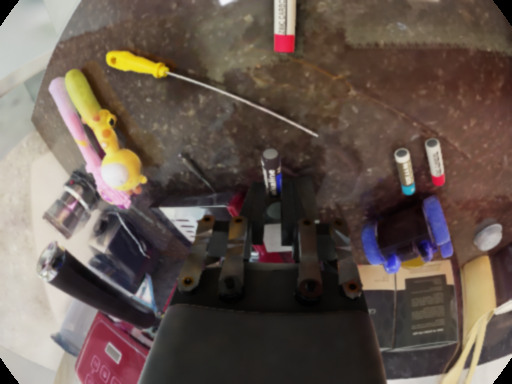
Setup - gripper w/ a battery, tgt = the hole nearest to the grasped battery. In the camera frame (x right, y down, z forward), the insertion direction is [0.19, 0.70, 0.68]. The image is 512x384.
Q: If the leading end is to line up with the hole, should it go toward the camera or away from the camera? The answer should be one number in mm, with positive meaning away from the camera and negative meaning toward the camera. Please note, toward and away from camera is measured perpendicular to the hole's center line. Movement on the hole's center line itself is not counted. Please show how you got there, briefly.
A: Leading end at (274,193), hole at (278,210)
Gap along the axis ≈ 10.2 mm
Pushed straight in, it lands at (276,200)
Its miss has a component of 9.7 px away from the camera
Scale that way ≈ 0.81 px/mm
Offset = 9.7 / 0.81 = 12.0 mm
Answer: -12.0

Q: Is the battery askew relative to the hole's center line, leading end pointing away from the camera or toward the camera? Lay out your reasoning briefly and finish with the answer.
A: If it were straight, the battery would be seen about 45° from end-on
It's seen about 34° from end-on
Its back end leans 45 - 34 = 11° toward the camera, so its leading end points away from the camera
Answer: away

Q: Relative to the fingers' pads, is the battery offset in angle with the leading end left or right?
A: right

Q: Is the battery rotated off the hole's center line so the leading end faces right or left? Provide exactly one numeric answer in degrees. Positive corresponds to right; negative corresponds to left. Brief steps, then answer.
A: Leading end at (274,193)
50 mm back along its center line: (270,153)
If it were straight, that would be at (265,146)
The difference has a component of 3.2 px right
At about 1.36 px/mm, that's 3.2 / 1.36 = 2.4 mm
Its back end leans asin(2.4 / 50) = 3° that way, so its leading end points left
Answer: -3

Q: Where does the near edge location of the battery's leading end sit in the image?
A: (275,199)

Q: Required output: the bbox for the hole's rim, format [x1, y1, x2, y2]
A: [267, 202, 288, 218]

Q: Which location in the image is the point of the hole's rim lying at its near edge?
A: (279,218)

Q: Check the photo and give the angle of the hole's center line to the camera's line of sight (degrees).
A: 41°

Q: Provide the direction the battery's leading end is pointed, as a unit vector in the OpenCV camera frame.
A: [0.13, 0.57, 0.81]
